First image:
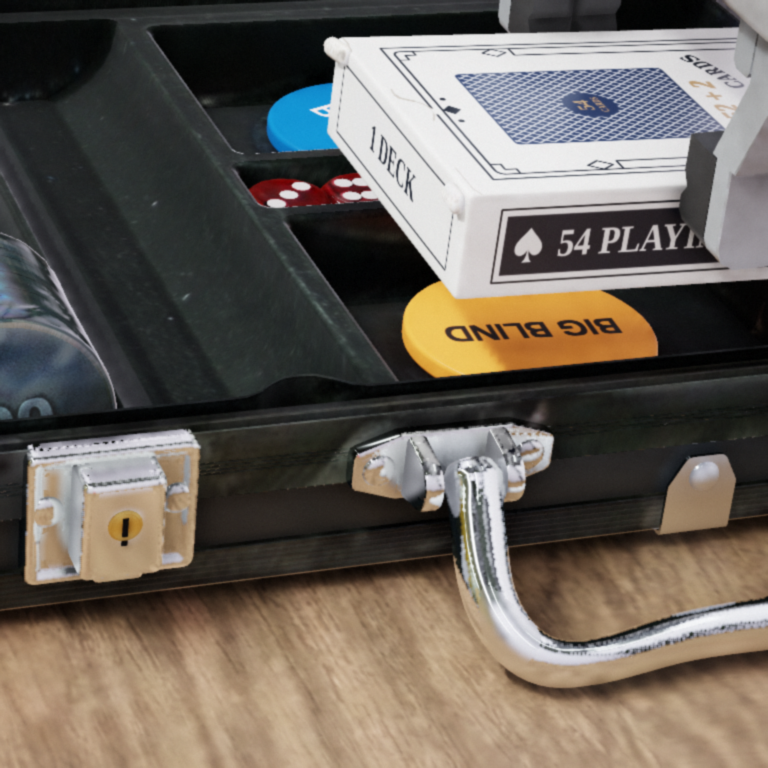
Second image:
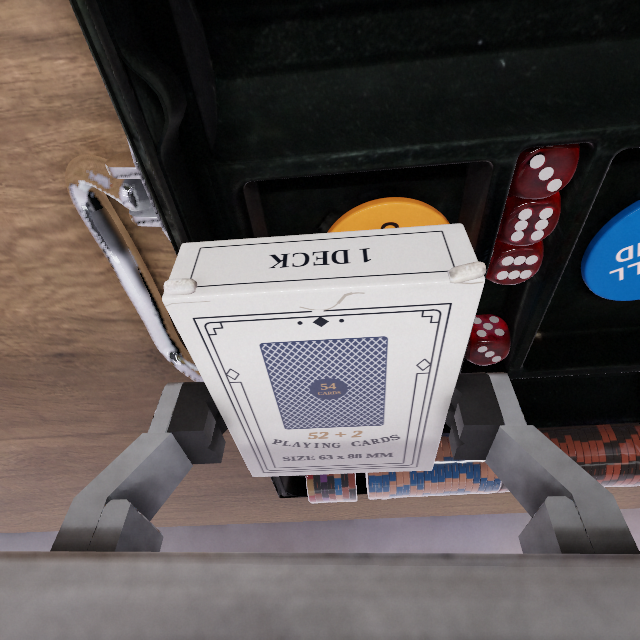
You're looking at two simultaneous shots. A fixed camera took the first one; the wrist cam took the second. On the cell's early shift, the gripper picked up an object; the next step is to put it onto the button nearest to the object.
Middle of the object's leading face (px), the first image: (622, 200)
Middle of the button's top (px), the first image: (531, 327)
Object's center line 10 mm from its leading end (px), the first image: (631, 149)
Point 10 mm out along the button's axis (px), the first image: (537, 281)
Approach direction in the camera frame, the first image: [-0.10, 0.87, 0.48]
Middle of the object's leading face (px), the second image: (331, 353)
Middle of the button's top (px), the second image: (387, 264)
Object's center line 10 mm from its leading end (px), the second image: (332, 381)
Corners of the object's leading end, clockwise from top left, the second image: (180, 241), (463, 221), (423, 422), (257, 429)
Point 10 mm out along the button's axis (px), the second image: (391, 282)
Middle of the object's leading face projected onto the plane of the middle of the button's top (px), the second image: (328, 275)
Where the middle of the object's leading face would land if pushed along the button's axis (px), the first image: (593, 381)
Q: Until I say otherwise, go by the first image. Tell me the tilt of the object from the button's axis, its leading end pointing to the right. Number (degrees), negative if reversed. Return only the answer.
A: -1
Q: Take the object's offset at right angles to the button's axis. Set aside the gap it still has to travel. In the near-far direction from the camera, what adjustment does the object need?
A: Move it farther from the camera.
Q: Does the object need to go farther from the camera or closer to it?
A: Farther from the camera, by 17.5 mm.
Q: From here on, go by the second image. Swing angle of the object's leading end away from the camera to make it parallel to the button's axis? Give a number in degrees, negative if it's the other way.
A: 1
